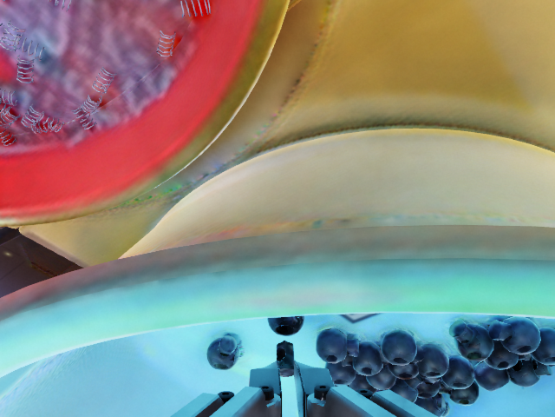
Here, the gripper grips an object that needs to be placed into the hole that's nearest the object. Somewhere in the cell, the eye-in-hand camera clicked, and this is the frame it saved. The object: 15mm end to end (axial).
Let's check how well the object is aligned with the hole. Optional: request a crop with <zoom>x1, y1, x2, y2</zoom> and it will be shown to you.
<zoom>240, 300, 340, 400</zoom>
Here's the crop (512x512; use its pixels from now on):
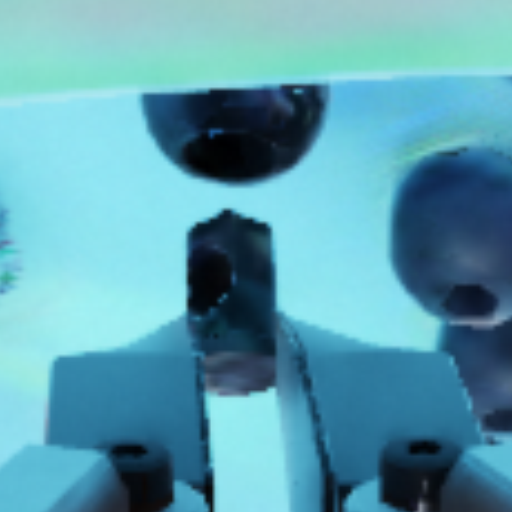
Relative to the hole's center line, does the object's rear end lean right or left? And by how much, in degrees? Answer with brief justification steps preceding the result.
Leading end at (228,215)
10 mm back along its center line: (232,317)
If it were straight, that would be at (222,317)
The difference has a component of 10.5 px right
At about 11.06 px/mm, that's 10.5 / 11.06 = 0.9 mm
Its rear end leans asin(0.9 / 10) = 5° that way, so its leading end points left
Answer: right, 5 deg
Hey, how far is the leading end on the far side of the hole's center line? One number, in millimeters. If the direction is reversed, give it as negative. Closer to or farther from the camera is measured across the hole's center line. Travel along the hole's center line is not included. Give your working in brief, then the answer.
Leading end at (228,215), hole at (230,156)
Gap along the axis ≈ 3.2 mm
Pushed straight in, it lands at (230,183)
Its miss has a component of 27.4 px to the far side
Scale that way ≈ 5.21 px/mm
Offset = 27.4 / 5.21 = 5.3 mm
Answer: 5.3
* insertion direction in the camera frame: [0.07, -0.73, 0.68]
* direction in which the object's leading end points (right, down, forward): [-0.02, -0.73, 0.68]
